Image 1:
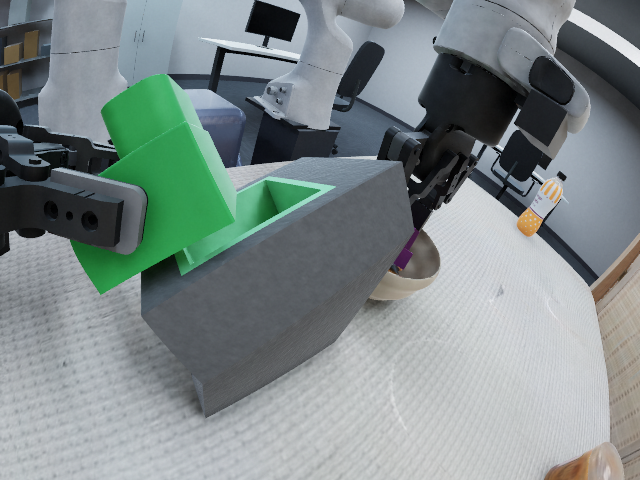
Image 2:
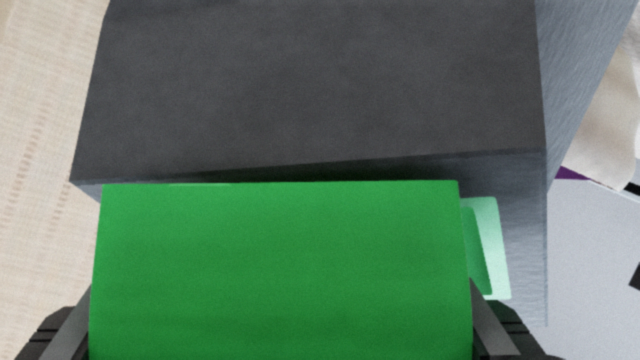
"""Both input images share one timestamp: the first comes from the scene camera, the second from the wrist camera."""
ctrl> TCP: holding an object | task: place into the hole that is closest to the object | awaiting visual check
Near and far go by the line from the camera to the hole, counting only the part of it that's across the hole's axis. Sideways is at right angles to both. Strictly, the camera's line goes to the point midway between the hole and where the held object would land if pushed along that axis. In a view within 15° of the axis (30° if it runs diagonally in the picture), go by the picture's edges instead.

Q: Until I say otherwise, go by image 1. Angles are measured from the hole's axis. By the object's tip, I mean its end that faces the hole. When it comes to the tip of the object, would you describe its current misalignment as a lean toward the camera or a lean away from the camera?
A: Toward

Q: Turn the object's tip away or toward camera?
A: away

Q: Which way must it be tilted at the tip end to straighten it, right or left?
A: left

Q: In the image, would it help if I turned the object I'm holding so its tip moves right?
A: No

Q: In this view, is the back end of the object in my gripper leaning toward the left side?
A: Yes

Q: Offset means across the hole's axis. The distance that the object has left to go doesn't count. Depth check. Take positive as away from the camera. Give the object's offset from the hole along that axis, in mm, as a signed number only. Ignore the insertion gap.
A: -10

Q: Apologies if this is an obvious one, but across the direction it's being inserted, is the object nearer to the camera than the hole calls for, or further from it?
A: nearer

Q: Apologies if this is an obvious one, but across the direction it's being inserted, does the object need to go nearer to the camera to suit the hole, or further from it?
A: further

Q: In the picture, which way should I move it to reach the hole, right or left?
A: right

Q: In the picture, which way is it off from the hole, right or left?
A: left
